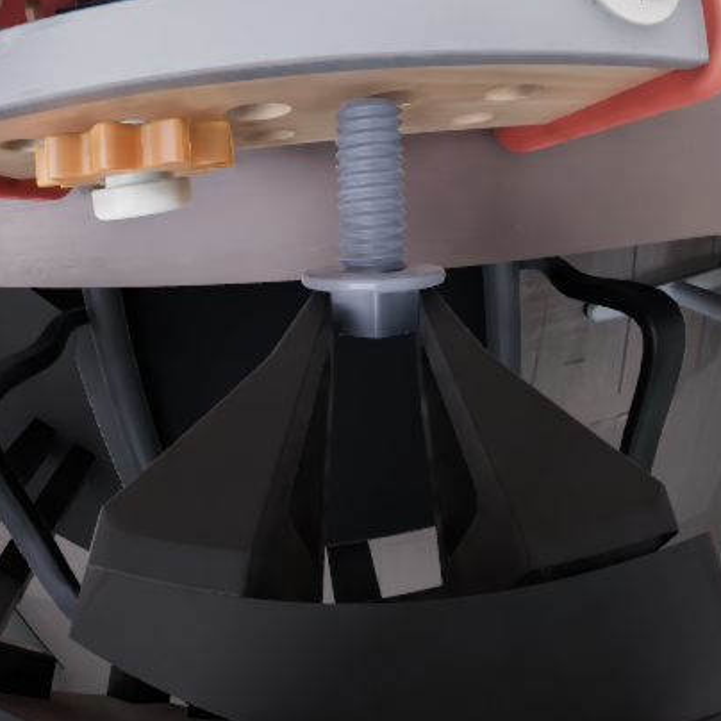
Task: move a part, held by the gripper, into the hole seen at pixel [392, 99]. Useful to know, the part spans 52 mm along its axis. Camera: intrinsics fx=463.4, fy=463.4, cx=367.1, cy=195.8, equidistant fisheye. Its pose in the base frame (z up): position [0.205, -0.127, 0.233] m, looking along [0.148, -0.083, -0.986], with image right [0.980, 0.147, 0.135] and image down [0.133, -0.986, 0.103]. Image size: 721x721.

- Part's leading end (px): (370, 104)
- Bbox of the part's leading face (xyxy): [339, 96, 400, 111]
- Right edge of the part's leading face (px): (400, 103)
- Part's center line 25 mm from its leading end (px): (373, 210)
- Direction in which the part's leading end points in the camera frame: [-0.03, -1.00, 0.05]
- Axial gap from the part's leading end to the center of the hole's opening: 3 mm
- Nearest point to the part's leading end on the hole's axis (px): (394, 111)
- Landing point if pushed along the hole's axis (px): (368, 90)

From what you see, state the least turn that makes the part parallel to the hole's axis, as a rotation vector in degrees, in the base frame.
[-1, 1, 5]

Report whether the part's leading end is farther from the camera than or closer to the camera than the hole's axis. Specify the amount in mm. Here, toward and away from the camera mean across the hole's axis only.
11 mm closer

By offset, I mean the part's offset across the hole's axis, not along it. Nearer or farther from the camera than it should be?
nearer

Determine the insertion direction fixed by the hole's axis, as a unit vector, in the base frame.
[-0.24, 0.96, -0.16]

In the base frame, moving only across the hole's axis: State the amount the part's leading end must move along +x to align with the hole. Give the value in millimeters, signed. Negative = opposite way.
8

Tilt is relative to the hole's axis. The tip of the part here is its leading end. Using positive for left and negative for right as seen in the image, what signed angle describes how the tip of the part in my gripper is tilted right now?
-5°

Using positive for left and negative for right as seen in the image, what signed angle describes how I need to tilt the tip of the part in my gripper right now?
5°

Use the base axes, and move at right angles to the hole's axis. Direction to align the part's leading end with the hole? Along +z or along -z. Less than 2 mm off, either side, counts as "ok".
-z
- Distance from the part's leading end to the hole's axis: 13 mm
